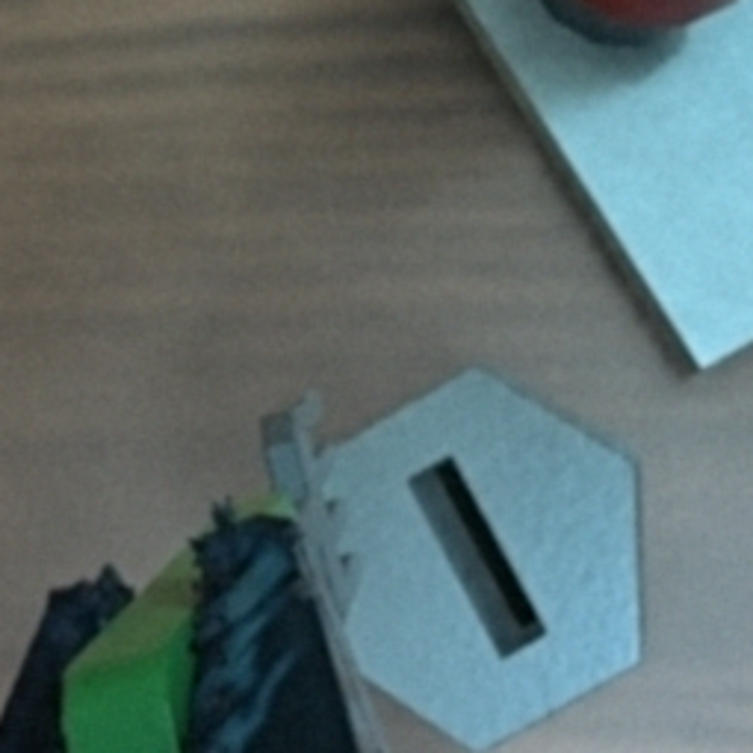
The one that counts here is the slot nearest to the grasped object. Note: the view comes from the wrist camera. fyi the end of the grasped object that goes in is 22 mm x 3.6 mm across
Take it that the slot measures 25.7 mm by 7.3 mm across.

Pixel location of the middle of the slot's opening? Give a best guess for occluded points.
[475, 555]
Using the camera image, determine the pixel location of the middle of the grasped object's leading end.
[328, 479]
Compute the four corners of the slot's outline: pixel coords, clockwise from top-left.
[404, 479], [450, 452], [549, 634], [501, 661]
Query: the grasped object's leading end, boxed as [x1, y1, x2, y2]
[292, 391, 364, 570]
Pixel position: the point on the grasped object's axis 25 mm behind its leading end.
[306, 513]
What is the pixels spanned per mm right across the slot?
7.5
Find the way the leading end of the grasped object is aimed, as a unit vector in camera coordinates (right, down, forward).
[0.10, 0.18, 0.98]
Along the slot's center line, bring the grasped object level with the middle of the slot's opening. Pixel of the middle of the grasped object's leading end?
[369, 466]
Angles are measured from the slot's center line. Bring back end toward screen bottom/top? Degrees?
Toward screen top, 4°
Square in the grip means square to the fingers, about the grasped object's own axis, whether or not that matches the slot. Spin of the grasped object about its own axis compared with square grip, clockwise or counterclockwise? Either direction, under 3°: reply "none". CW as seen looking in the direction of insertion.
none
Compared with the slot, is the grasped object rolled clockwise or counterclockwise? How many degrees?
15° clockwise
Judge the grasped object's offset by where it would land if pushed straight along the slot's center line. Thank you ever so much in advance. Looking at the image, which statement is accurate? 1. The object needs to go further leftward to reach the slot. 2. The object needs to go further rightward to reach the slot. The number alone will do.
2
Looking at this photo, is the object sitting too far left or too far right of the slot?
It's sitting too far left.
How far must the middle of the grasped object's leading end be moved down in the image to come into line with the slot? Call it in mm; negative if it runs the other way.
11
